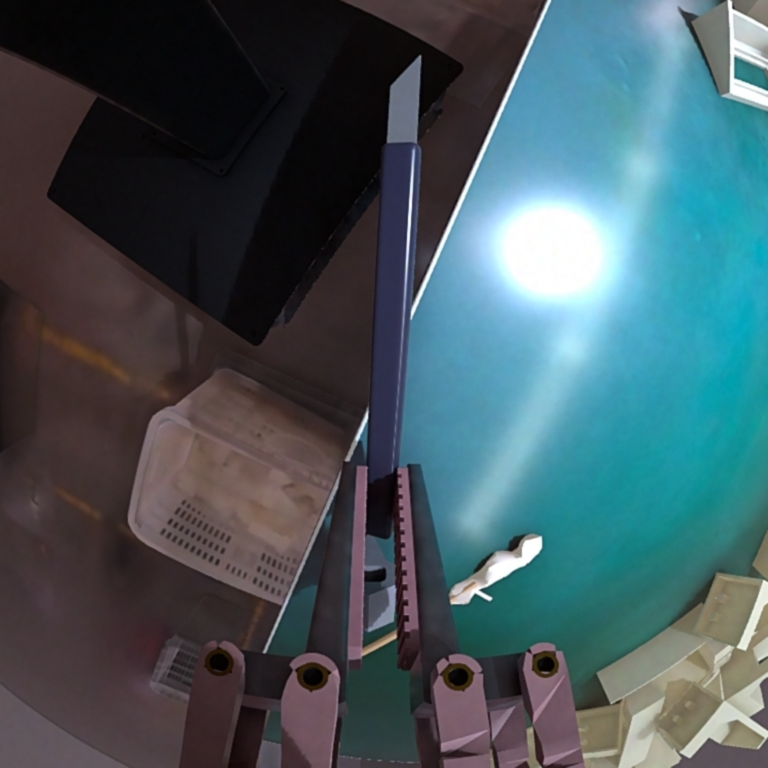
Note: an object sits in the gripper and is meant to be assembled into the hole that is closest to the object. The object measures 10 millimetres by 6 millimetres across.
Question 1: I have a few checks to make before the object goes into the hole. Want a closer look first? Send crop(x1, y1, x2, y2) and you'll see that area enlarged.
crop(270, 450, 440, 620)
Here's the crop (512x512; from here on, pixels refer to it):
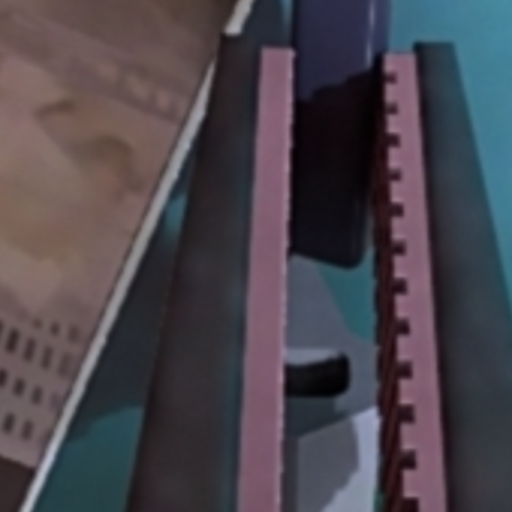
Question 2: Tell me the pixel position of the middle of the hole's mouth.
(299, 372)
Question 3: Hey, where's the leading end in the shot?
(325, 254)
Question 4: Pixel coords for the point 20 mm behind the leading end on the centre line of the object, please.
(334, 114)
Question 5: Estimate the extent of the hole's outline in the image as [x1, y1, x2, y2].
[247, 347, 351, 397]
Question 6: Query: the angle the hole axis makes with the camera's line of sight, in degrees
45
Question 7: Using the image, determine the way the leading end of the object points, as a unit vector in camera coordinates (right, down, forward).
[-0.06, 0.95, 0.32]
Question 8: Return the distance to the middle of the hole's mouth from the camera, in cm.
15.0 cm
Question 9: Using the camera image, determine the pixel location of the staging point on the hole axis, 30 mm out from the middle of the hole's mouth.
(303, 185)
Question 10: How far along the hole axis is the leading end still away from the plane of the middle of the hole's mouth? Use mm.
20 mm
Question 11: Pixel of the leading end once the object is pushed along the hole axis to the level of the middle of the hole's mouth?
(321, 373)
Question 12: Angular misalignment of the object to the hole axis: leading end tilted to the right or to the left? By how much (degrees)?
1° left
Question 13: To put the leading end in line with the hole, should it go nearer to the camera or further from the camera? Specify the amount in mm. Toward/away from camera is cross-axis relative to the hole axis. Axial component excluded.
0 mm
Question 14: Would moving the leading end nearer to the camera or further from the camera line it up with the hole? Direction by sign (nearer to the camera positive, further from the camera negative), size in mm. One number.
0
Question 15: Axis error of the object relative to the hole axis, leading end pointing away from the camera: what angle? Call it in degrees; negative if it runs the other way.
2
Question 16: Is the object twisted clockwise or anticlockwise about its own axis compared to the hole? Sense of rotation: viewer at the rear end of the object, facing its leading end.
Clockwise
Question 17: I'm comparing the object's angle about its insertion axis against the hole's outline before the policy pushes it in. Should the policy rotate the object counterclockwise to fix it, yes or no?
Yes.
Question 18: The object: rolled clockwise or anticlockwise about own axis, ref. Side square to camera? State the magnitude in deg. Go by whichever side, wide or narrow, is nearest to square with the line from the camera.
19° clockwise
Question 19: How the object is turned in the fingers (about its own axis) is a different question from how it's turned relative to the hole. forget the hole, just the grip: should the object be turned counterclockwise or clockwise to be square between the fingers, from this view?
counterclockwise
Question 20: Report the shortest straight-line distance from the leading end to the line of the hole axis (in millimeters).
3
